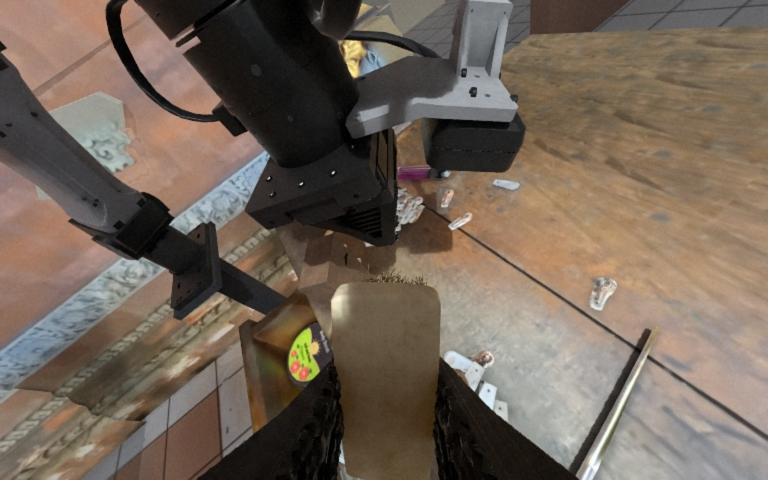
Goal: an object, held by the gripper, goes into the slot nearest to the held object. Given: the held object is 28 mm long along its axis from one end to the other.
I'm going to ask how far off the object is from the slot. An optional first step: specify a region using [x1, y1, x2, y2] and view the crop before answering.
[290, 210, 390, 310]
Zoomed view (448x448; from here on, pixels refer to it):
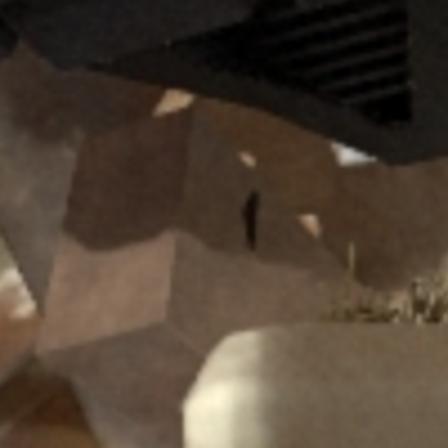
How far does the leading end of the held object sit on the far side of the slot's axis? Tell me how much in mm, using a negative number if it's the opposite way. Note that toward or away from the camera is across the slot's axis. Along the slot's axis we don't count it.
-4.9
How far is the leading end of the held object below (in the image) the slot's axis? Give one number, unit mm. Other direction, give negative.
-8.3
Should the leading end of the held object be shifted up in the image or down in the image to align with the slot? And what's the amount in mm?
8.3 mm down
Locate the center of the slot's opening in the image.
[250, 216]
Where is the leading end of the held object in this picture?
[339, 146]
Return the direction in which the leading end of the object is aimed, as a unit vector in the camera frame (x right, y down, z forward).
[-0.96, 0.20, 0.21]
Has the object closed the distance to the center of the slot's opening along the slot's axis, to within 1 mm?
no
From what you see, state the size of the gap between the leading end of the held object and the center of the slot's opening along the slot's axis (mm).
24.4
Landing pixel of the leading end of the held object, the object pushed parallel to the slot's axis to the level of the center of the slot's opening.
[227, 178]
